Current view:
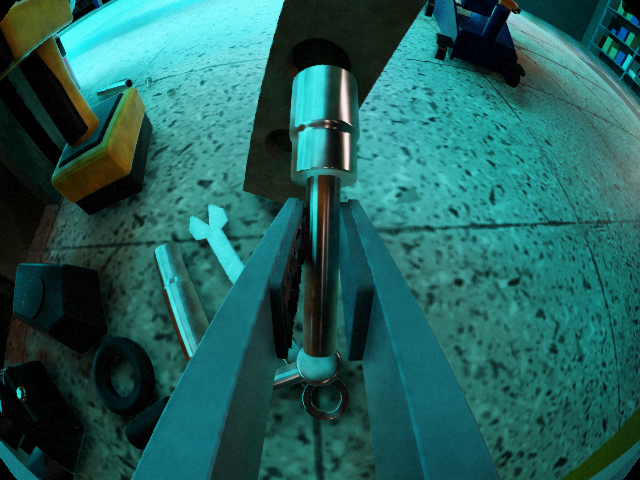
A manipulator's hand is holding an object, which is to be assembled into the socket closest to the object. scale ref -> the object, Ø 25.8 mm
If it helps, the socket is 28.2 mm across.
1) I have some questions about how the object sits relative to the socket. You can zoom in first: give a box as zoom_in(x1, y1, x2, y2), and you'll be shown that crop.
zoom_in(90, 0, 450, 360)
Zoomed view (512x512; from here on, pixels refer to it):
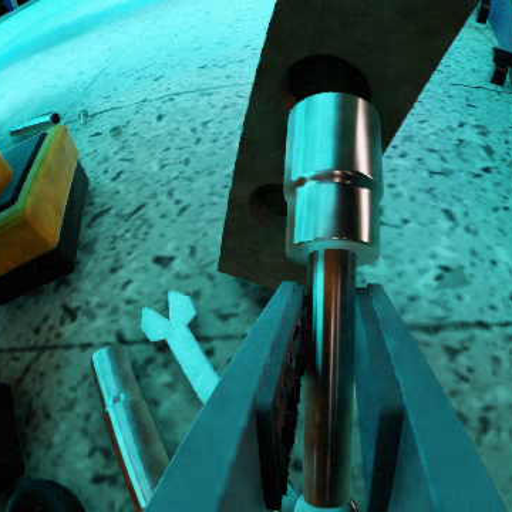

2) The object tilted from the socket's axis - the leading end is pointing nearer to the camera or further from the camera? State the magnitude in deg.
18 deg nearer

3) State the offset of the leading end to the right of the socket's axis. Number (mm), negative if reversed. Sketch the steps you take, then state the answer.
Leading end at (334, 120), socket at (324, 95)
Gap along the axis ≈ 9.8 mm
Pushed straight in, it lands at (339, 105)
Its miss has a component of 17.6 px to the right
Scale that way ≈ 3.3 px/mm
Offset = 17.6 / 3.3 = 5.3 mm
=> 5.3

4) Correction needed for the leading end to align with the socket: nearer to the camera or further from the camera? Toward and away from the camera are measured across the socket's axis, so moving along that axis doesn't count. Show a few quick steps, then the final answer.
Leading end at (334, 120), socket at (324, 95)
Gap along the axis ≈ 9.8 mm
Pushed straight in, it lands at (339, 105)
Its miss has a component of 4.3 px further from the camera
Scale that way ≈ 2.76 px/mm
Offset = 4.3 / 2.76 = 1.6 mm
=> Nearer
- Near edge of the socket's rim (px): (340, 57)
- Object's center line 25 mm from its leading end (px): (333, 194)
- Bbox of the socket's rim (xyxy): [279, 54, 372, 133]
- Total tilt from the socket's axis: 24 deg
